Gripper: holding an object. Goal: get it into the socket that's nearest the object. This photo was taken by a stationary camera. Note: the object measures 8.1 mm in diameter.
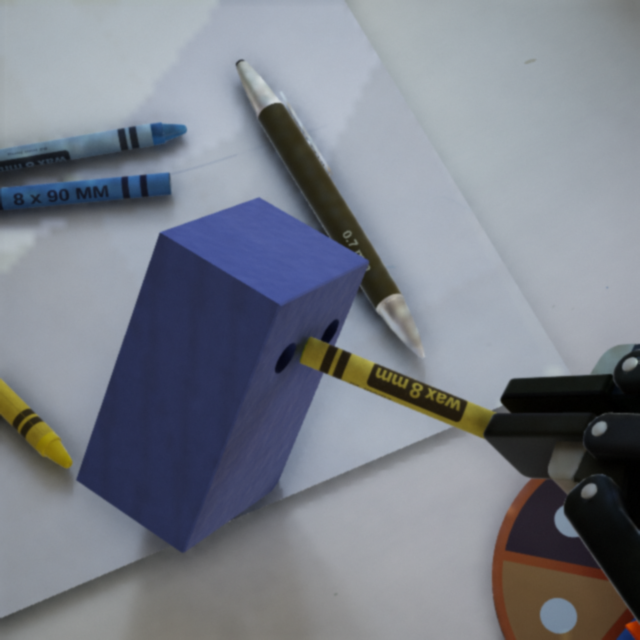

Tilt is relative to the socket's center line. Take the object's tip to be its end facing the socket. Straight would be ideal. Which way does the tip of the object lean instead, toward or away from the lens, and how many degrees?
Toward the lens, 14°
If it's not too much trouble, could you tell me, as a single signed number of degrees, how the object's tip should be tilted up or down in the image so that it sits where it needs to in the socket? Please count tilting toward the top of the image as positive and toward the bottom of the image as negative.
+9°
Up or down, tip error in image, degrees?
Down 9°
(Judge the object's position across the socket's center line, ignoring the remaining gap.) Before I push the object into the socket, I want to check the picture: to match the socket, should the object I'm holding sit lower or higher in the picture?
lower
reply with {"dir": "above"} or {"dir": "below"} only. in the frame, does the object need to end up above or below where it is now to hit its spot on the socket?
{"dir": "below"}
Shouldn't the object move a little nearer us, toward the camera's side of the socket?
Yes
